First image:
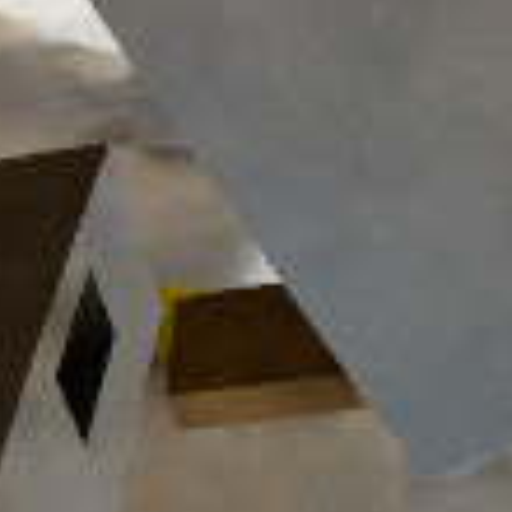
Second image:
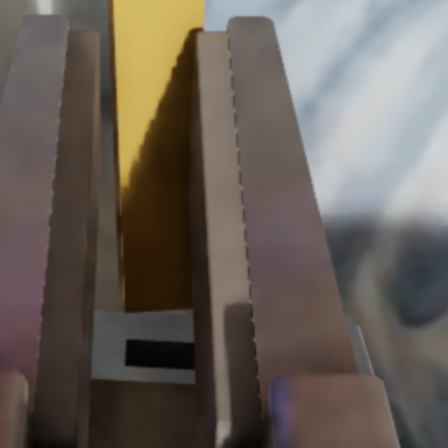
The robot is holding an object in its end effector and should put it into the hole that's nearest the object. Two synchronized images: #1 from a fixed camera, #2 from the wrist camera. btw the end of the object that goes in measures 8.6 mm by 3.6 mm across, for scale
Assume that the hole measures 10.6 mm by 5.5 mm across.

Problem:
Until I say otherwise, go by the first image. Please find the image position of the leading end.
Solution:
(174, 364)

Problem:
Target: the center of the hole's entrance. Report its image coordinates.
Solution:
(87, 354)

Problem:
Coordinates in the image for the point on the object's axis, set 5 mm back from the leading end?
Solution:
(252, 353)

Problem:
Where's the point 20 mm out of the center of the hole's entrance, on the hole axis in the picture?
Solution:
(410, 314)

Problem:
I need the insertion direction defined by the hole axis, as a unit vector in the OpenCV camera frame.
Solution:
[-0.99, 0.12, 0.00]

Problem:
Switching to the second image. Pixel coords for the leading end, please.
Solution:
(156, 304)

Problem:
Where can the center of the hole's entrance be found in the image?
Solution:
(173, 354)

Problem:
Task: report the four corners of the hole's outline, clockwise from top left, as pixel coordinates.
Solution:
(125, 339), (219, 344), (222, 371), (125, 366)

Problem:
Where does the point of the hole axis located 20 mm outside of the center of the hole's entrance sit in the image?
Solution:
(187, 190)

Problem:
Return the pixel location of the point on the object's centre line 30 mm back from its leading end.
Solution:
(156, 39)

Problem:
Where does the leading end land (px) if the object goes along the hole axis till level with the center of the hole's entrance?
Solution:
(154, 338)

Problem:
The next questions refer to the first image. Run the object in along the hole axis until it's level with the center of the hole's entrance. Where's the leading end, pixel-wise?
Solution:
(109, 372)

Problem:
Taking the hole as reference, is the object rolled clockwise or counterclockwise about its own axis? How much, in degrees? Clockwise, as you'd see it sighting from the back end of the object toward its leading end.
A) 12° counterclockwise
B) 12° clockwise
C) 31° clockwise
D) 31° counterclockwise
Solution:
A

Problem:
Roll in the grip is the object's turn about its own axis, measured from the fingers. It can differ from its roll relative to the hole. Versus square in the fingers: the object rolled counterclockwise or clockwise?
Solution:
Counterclockwise

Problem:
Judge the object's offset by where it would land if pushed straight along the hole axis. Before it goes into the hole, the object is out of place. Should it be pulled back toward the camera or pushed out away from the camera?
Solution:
Pulled back

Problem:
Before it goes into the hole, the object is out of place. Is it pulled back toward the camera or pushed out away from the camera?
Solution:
Pushed out

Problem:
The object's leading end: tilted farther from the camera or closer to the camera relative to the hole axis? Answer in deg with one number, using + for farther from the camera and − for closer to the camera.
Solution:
-4

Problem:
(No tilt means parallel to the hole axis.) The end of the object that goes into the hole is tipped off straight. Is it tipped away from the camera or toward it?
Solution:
toward
